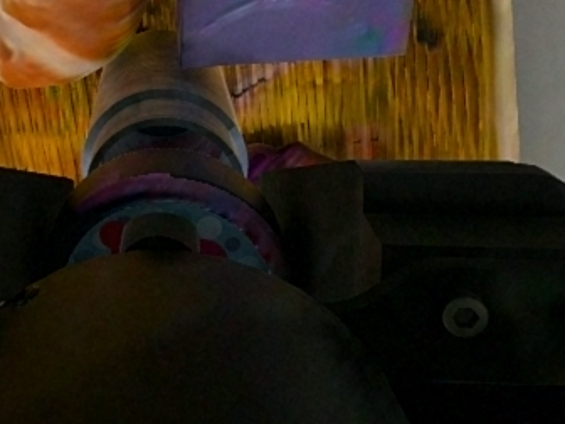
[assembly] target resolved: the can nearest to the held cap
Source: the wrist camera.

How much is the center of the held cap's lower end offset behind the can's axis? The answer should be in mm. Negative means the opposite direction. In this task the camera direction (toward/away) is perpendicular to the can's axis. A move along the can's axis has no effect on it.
0.5
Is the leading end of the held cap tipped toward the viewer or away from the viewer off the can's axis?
away
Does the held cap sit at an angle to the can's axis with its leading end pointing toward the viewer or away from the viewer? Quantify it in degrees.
away, 6°
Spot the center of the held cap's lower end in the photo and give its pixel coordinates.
(165, 258)
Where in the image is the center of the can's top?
(164, 191)
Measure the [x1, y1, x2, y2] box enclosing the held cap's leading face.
[51, 147, 284, 363]
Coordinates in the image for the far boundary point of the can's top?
(167, 262)
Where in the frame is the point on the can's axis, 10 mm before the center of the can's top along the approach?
(165, 212)
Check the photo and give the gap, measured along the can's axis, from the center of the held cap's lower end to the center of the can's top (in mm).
28.5 mm
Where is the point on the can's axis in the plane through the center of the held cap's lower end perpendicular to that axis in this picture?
(167, 256)
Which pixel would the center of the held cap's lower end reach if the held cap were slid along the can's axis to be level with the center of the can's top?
(163, 193)
